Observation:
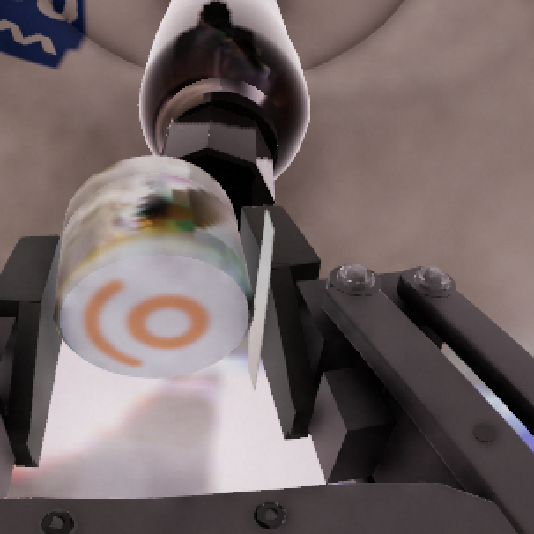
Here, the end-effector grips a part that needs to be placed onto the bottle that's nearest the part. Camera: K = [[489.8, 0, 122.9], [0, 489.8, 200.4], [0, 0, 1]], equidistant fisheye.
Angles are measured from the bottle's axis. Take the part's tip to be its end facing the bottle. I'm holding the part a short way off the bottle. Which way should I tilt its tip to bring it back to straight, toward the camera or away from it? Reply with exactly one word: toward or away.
toward
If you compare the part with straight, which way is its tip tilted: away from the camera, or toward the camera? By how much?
Away from the camera, 5 degrees
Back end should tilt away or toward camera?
away
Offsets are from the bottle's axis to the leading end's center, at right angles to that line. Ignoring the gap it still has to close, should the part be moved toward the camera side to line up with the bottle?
No
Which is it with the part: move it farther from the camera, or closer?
Move it farther from the camera, 3.1 mm.
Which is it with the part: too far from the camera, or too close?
Too close to the camera, 3.1 mm.
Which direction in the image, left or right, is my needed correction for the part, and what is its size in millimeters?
Right, 10.2 mm
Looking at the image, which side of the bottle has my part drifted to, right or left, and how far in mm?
Left, 10.2 mm
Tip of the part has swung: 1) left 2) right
1
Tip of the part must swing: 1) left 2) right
2
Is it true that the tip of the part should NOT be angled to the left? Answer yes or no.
yes
